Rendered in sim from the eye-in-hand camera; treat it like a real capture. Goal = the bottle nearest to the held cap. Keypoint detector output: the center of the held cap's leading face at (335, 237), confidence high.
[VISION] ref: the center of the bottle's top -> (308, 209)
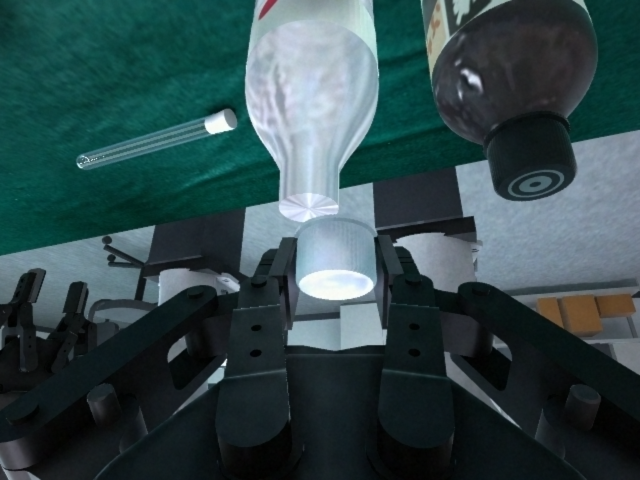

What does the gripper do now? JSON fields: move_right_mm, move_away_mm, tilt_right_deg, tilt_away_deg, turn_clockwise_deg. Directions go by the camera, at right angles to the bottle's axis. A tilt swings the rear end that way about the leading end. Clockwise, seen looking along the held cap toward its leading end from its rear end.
{"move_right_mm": -11.6, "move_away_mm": 0.4, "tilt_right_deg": 0, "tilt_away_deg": 7, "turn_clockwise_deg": 0}
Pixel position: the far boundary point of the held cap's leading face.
(334, 256)
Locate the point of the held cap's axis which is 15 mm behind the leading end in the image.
(335, 269)
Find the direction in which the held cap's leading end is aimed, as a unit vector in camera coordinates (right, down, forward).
[0.02, -0.86, 0.51]
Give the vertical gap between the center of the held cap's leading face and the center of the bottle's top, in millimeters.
13.5
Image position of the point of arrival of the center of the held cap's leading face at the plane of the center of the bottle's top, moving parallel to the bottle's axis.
(335, 209)
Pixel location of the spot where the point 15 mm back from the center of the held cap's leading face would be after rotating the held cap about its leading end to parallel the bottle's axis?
(336, 271)
